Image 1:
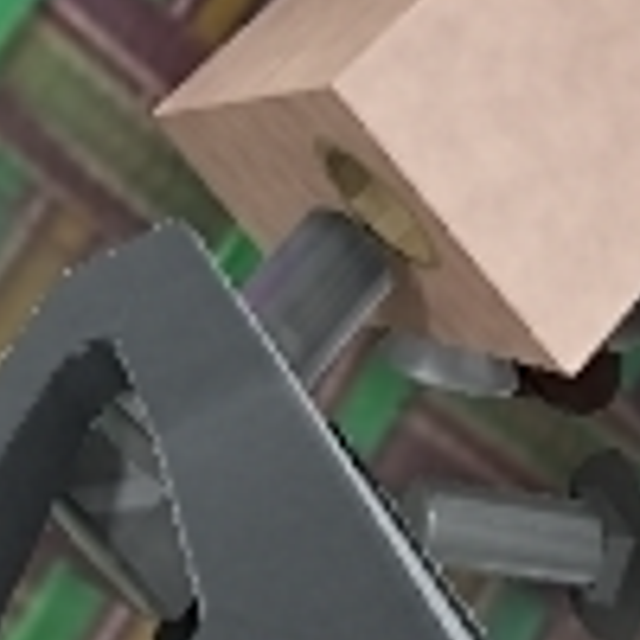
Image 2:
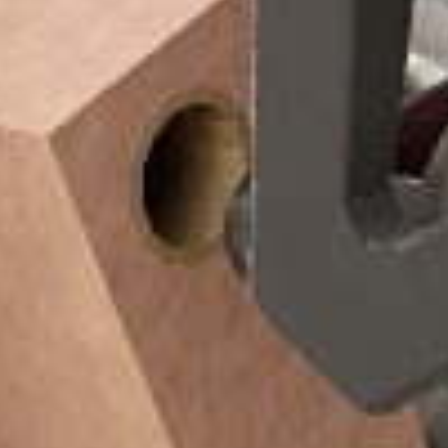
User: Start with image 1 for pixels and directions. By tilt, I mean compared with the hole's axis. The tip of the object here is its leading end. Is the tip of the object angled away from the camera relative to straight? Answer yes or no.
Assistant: yes
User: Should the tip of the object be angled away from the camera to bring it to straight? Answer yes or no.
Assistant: no
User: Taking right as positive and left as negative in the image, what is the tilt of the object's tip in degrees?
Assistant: -3°
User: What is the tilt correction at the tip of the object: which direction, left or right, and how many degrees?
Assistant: Right, 3°
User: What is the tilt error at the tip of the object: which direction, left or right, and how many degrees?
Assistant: Left, 3°
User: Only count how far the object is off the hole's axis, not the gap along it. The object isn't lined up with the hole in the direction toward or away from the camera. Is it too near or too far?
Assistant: Too far
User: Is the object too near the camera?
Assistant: No
